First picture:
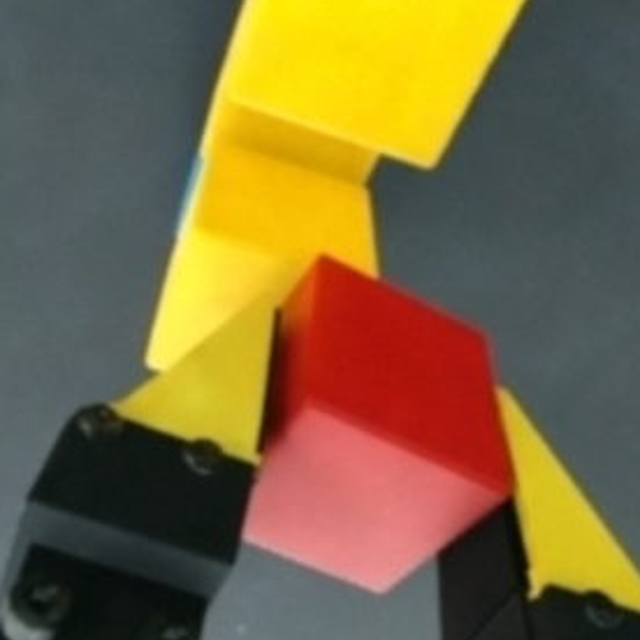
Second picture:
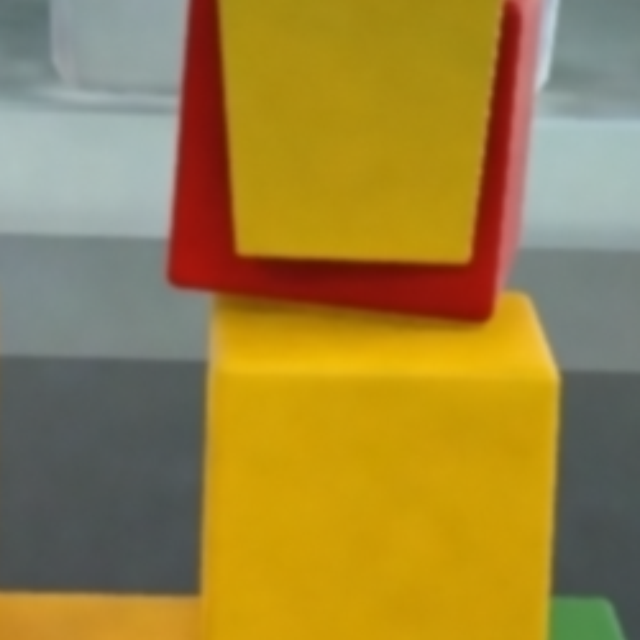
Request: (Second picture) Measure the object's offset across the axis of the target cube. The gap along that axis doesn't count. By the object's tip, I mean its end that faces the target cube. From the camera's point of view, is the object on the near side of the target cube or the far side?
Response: The far side.
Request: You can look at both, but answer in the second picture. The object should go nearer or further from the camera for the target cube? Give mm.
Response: Nearer, 15.5 mm.
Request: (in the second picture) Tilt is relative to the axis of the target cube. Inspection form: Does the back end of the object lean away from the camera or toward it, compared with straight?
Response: The back end leans 3° toward the camera.
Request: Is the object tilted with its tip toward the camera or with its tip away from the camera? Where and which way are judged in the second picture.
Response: It's tilted 3° with its tip away from the camera.
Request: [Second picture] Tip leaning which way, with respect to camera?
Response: Away from the camera.
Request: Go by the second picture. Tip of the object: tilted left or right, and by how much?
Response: Left by 3°
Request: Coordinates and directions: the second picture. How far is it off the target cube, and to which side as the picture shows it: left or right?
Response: 3.1 mm to the left
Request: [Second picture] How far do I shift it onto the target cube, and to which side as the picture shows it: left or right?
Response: 3.1 mm to the right
